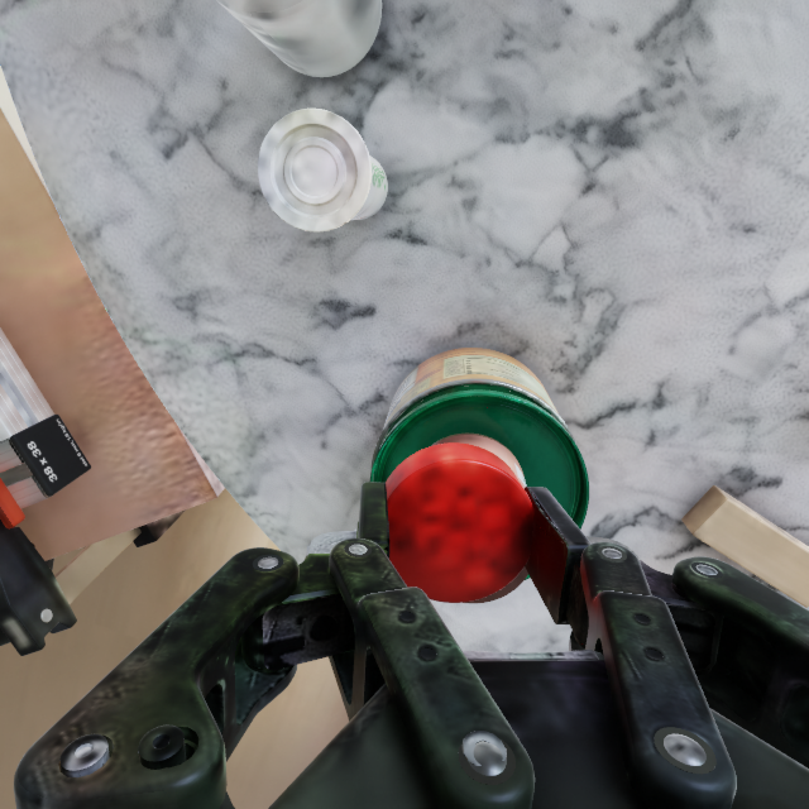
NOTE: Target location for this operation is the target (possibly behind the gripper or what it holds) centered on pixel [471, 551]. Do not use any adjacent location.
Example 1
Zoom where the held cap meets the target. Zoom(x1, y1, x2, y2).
zoom(290, 320, 660, 690)
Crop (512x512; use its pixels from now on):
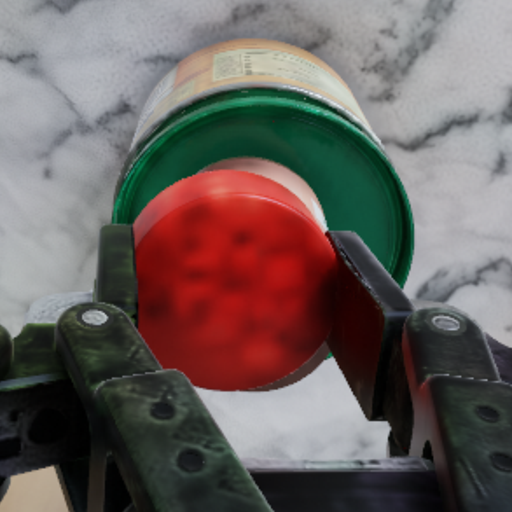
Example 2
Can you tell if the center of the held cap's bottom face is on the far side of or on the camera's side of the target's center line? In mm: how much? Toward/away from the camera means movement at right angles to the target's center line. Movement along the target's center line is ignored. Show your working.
Leading end at [224, 266], target at [251, 320]
Gap along the axis ≈ 5.8 mm
Pushed straight on, it lands at [224, 253]
Its miss has a component of 67.2 px towards the camera
Scale that way ≈ 3.91 px/mm
Offset = 67.2 / 3.91 = 17.2 mm
Answer: 17.2 mm to the camera's side
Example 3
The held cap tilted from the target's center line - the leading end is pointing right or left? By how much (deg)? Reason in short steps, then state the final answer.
Leading end at [224, 266]
10 mm back along its center line: [230, 288]
If it were straight, that would be at [224, 290]
The difference has a component of 6.4 px right
At about 4.93 px/mm, that's 6.4 / 4.93 = 1.3 mm
Its tail end leans asin(1.3 / 10) = 7° that way, so its leading end points left
Answer: 7 degrees left
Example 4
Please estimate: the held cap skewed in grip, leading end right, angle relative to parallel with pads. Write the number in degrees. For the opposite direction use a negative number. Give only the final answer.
1
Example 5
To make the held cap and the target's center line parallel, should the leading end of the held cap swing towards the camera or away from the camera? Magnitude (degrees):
3 degrees towards
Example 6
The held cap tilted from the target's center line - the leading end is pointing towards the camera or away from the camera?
away
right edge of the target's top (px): [340, 319]
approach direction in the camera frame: [0.08, -0.32, 0.95]
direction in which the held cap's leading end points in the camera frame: [-0.05, -0.26, 0.96]
